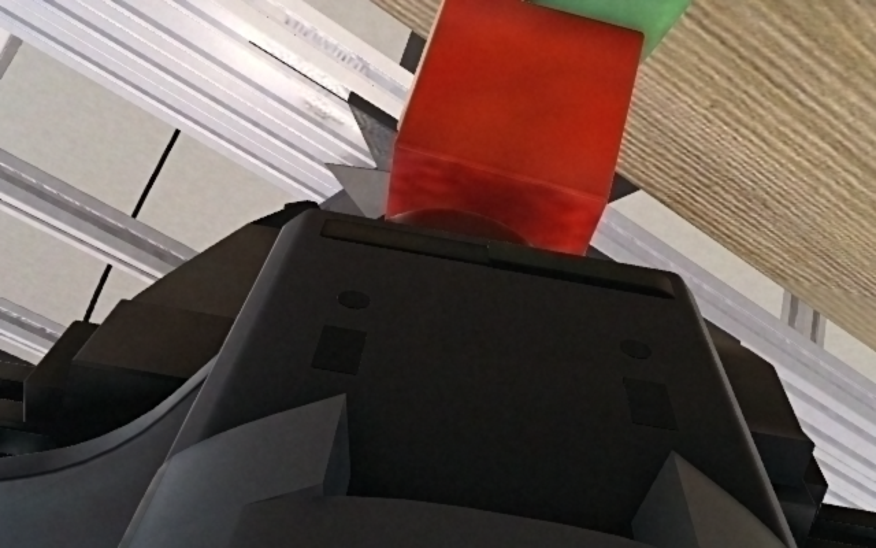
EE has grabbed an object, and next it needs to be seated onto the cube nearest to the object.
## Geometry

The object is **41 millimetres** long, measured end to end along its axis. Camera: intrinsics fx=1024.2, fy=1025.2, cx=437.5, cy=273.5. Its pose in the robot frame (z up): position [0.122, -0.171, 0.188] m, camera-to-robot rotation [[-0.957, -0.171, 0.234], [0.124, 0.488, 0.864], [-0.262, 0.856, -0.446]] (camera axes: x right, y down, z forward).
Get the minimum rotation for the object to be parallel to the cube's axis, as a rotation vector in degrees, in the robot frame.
[-16, 10, 0]

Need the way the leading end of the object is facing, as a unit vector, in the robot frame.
[0.17, 0.28, -0.95]

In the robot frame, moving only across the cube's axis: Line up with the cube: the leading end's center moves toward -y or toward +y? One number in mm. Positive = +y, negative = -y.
0

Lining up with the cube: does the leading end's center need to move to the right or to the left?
right

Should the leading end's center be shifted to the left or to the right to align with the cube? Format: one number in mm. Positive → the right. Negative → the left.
3

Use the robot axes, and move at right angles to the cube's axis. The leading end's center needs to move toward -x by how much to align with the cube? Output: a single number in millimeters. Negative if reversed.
3

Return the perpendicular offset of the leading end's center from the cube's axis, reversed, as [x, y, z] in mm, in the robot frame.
[-2.9, 0.0, 0.0]

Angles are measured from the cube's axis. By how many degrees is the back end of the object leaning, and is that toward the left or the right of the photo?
6°, toward the right.

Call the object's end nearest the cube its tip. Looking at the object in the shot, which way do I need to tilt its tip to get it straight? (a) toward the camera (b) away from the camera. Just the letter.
a

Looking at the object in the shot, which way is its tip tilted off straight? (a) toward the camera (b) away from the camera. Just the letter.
b
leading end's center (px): (449, 283)
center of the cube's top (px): (485, 230)
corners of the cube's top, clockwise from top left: (391, 142), (614, 207), (564, 303), (379, 248)
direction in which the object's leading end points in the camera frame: [0.12, -0.70, 0.70]
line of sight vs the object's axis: 46°
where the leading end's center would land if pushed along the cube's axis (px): (466, 226)
